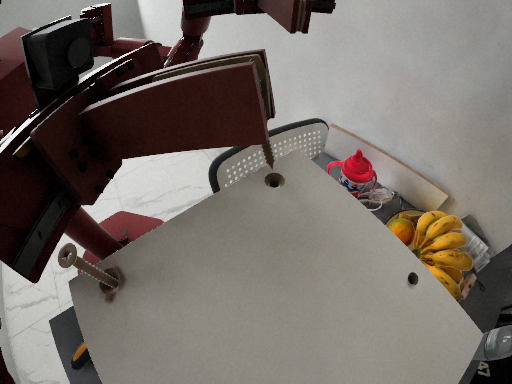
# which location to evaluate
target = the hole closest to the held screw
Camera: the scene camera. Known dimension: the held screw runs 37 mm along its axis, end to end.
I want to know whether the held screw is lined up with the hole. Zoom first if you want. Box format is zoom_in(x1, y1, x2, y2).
zoom_in(210, 120, 310, 220)
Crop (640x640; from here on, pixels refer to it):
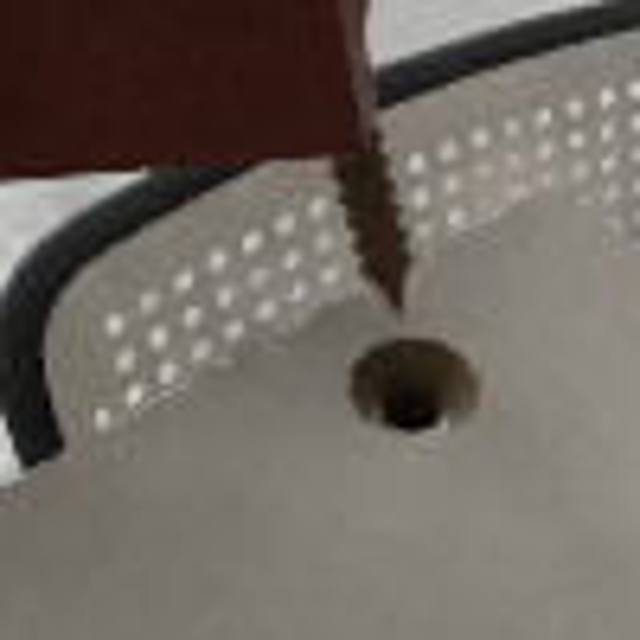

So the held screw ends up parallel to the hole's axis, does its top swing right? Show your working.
Leading end at x=400, y=317
10 mm back along its center line: x=366, y=191
If it were straight, that would be at x=407, y=194
The difference has a component of 40.5 px left
At about 18.17 px/mm, that's 40.5 / 18.17 = 2.2 mm
Its top leans asin(2.2 / 10) = 13° that way, so its leading end points right
=> yes

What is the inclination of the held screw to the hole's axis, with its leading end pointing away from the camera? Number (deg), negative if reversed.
-2

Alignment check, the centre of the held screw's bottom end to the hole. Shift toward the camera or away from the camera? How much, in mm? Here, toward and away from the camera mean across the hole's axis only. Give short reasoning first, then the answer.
Leading end at x=400, y=317, hole at x=413, y=386
Gap along the axis ≈ 0.7 mm
Pushed straight in, it lands at x=400, y=325
Its miss has a component of 60.5 px away from the camera
Scale that way ≈ 12.68 px/mm
Offset = 60.5 / 12.68 = 4.8 mm
=> toward, 4.8 mm

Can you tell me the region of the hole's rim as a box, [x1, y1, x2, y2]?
[358, 345, 468, 430]

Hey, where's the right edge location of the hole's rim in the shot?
x=470, y=390

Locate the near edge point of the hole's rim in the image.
x=411, y=431

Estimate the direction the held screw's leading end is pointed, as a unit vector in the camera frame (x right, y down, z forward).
[0.24, 0.62, 0.75]

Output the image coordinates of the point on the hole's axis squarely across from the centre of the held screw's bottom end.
x=414, y=379
